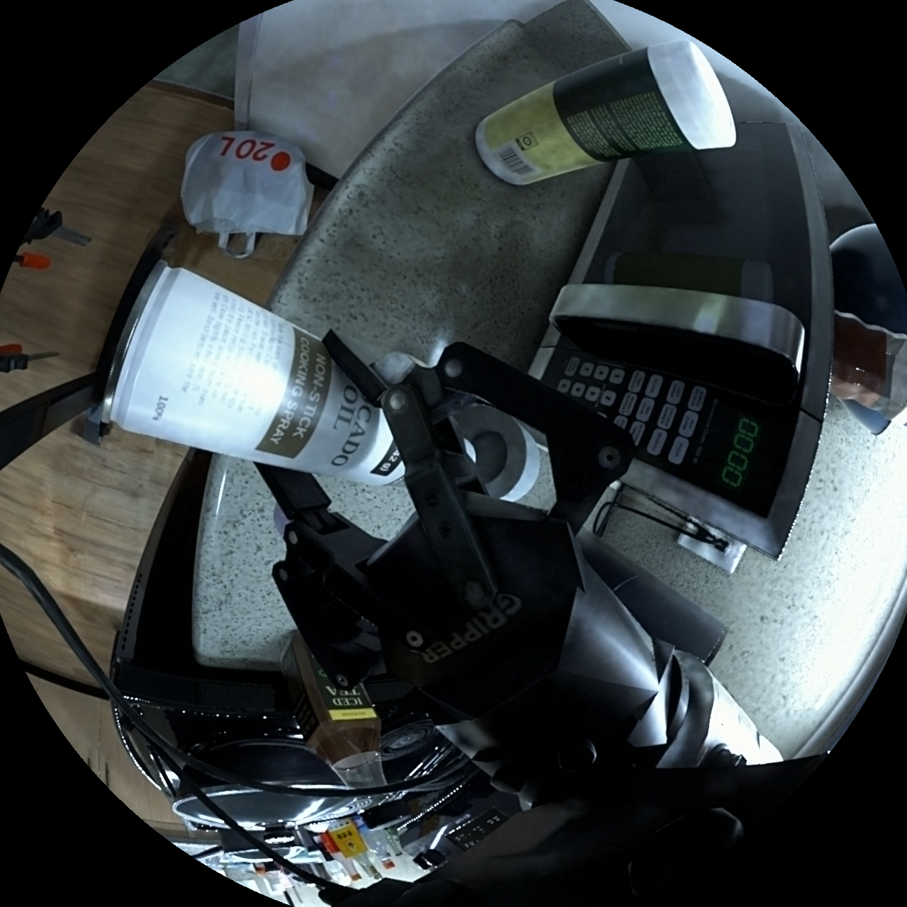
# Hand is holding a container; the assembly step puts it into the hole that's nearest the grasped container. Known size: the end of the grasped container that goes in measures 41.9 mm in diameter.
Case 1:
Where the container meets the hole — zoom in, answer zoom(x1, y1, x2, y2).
zoom(250, 280, 580, 610)
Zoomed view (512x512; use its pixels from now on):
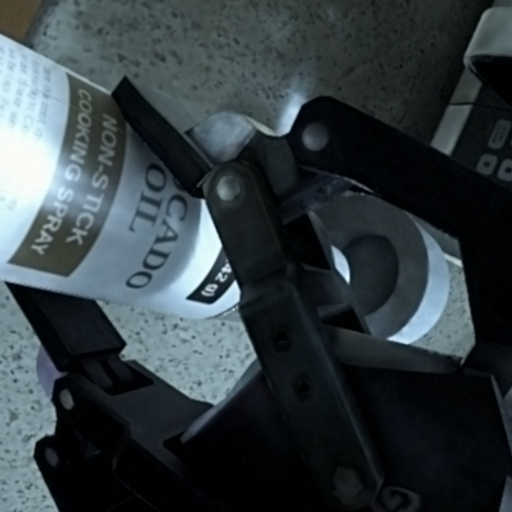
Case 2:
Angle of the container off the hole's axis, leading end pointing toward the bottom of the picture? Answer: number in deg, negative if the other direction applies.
+2
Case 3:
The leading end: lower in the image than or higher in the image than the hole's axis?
Lower
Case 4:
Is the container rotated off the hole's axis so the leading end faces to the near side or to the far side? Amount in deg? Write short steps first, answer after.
Leading end at (319, 279)
50 mm back along its center line: (248, 253)
If it were straight, that would be at (259, 261)
The difference has a component of 13.5 px to the far side
At about 2.36 px/mm, that's 13.5 / 2.36 = 5.7 mm
Its tail end leans asin(5.7 / 50) = 7° that way, so its leading end points to the near side
Answer: Near side, 7 degrees
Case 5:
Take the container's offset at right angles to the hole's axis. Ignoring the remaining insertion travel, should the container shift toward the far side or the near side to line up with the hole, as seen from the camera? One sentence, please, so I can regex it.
It should shift toward the near side.
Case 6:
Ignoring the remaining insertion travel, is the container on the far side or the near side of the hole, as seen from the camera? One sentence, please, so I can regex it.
It is on the far side.
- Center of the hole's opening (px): (352, 270)
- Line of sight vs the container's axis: 32 degrees
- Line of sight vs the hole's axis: 23 degrees
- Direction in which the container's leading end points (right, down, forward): [0.51, 0.20, 0.84]
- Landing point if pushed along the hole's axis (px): (327, 281)
